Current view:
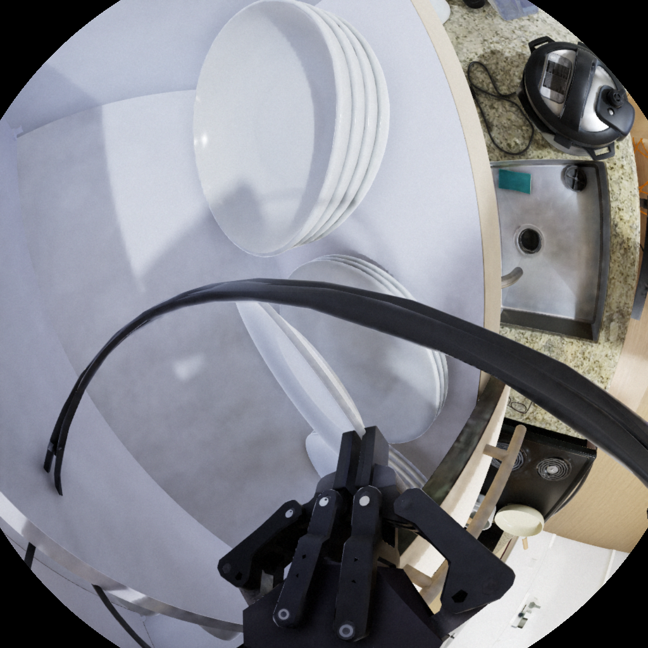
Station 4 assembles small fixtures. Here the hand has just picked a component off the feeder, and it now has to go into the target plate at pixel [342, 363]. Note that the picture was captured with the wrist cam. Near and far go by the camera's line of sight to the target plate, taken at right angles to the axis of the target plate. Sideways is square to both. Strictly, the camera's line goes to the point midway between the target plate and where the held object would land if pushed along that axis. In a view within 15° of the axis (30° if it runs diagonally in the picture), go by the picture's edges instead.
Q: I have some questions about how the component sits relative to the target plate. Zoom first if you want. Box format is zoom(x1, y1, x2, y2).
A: zoom(220, 130, 570, 480)
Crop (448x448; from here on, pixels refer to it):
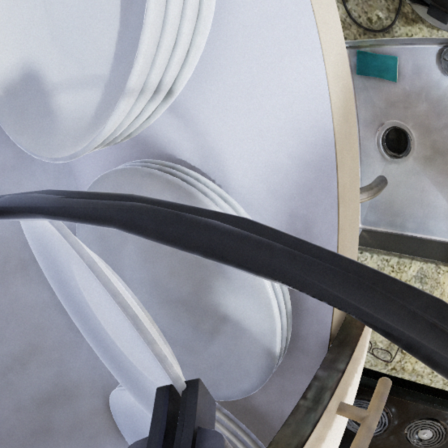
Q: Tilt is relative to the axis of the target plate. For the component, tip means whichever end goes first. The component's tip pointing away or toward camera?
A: toward
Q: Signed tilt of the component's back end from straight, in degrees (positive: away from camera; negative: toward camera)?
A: +13.8°
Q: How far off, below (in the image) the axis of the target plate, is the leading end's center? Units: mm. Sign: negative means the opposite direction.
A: -1.1
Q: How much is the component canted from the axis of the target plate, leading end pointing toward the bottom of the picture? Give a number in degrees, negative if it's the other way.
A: -0.5
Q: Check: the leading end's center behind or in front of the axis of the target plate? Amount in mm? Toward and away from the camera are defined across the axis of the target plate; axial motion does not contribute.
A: In front, 15.0 mm
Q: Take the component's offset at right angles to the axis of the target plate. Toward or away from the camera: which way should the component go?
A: Away from the camera
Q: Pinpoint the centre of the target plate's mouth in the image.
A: (156, 299)
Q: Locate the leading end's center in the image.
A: (124, 321)
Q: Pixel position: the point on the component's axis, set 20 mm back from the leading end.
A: (101, 337)
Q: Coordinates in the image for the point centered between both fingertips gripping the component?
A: (187, 395)
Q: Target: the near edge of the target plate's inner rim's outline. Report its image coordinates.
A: (234, 240)
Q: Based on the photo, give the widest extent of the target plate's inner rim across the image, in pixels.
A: 254 px
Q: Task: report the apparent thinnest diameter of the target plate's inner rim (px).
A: 148 px
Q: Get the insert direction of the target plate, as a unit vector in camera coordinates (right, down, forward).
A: [0.72, -0.42, 0.55]
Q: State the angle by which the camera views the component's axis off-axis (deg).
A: 78.1°
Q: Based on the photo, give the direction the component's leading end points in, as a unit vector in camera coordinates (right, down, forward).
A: [0.78, -0.52, 0.34]
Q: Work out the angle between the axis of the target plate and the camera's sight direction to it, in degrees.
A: 57.7°
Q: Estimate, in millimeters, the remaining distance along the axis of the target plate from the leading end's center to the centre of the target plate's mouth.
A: 42.7 mm
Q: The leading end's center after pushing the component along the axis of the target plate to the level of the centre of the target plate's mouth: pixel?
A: (164, 292)
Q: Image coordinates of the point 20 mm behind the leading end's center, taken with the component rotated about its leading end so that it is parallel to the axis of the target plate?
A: (103, 335)
